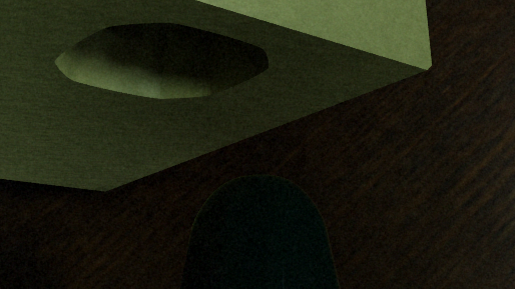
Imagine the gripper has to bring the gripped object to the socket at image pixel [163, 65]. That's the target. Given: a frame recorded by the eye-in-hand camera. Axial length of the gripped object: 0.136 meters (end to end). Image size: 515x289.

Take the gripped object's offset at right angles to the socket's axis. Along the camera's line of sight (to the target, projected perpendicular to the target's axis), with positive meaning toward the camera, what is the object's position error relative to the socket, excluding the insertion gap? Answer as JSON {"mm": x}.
{"mm": -11.1}

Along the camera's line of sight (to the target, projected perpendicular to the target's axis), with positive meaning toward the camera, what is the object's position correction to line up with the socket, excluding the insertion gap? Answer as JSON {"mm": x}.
{"mm": 11.1}

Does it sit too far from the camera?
Yes.

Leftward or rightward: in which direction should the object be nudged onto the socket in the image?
Leftward
